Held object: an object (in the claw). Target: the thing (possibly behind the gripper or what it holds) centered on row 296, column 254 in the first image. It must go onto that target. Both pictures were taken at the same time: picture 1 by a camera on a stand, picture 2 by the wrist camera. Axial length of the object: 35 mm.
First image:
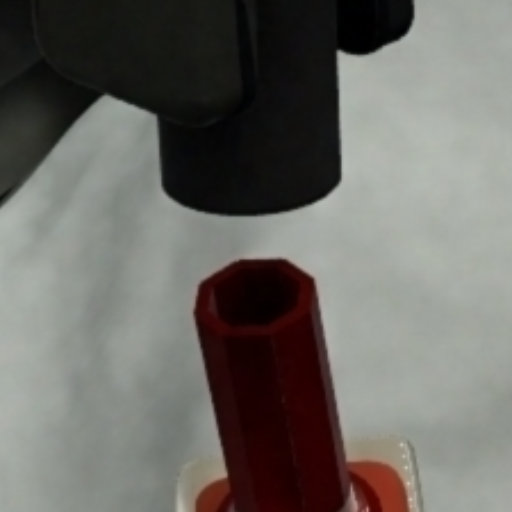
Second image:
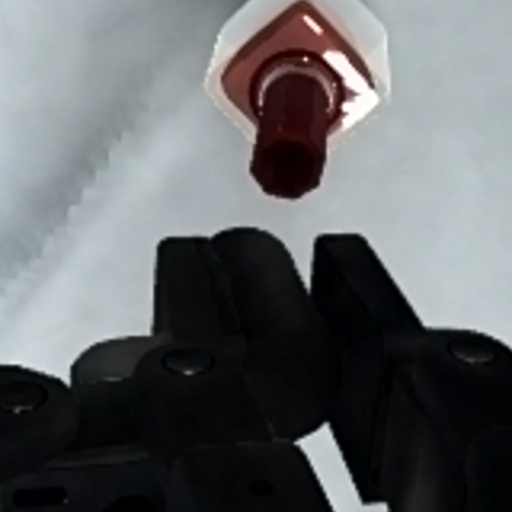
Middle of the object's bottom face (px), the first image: (251, 180)
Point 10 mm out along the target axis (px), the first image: (239, 220)
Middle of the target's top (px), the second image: (287, 165)
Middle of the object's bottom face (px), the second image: (239, 277)
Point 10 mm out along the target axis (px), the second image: (283, 192)
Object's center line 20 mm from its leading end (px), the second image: (262, 337)
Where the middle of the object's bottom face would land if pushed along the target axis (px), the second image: (252, 211)
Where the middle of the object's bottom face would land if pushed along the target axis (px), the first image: (284, 357)
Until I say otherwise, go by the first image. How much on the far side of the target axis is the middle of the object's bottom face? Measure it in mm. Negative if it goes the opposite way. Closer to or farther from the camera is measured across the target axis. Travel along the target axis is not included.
-10.2
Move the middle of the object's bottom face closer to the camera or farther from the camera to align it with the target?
Farther
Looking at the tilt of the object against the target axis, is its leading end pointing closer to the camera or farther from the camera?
Closer
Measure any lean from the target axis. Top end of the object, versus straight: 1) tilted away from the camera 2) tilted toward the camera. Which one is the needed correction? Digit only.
2
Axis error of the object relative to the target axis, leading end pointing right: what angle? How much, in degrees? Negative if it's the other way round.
-7.1
